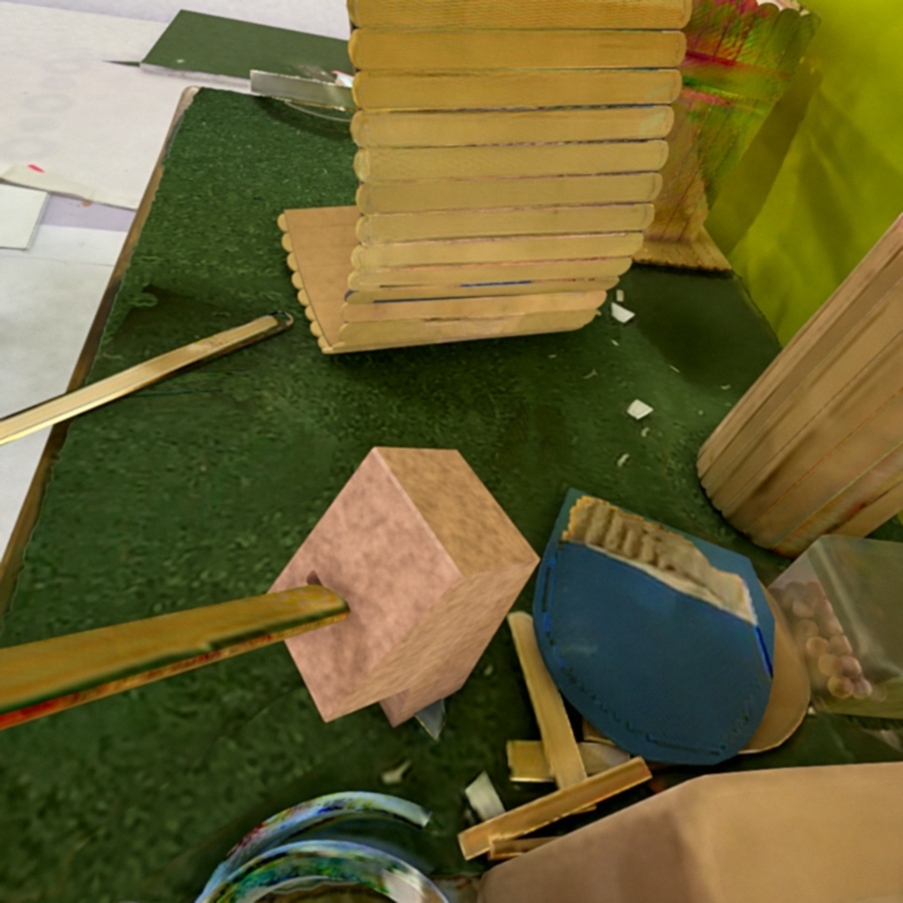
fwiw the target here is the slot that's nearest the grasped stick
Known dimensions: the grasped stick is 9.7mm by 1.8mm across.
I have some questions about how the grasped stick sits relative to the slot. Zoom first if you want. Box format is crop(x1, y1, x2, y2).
crop(80, 430, 450, 800)
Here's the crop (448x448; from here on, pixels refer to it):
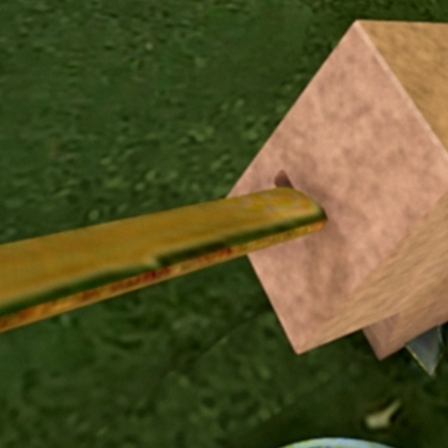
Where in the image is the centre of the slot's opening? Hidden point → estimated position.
[293, 202]
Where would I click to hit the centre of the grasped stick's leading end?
[314, 204]
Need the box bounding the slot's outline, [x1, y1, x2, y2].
[274, 170, 312, 235]
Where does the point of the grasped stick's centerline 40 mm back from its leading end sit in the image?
[86, 264]
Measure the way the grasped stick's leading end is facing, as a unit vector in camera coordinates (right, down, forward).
[0.42, 0.06, 0.90]
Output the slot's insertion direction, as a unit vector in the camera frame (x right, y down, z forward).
[0.62, 0.02, 0.78]
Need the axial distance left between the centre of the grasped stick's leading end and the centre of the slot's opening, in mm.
2.7 mm
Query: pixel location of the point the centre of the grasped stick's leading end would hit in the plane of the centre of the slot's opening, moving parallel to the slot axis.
[327, 201]
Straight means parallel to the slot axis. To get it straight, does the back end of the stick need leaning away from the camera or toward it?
Away from the camera
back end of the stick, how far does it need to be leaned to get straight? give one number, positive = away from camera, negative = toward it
+13°
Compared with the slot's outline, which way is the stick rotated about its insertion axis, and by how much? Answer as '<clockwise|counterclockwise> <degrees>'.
counterclockwise 19
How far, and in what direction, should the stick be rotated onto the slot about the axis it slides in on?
19 degrees clockwise
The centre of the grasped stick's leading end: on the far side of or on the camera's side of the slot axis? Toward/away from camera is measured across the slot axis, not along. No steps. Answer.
camera's side
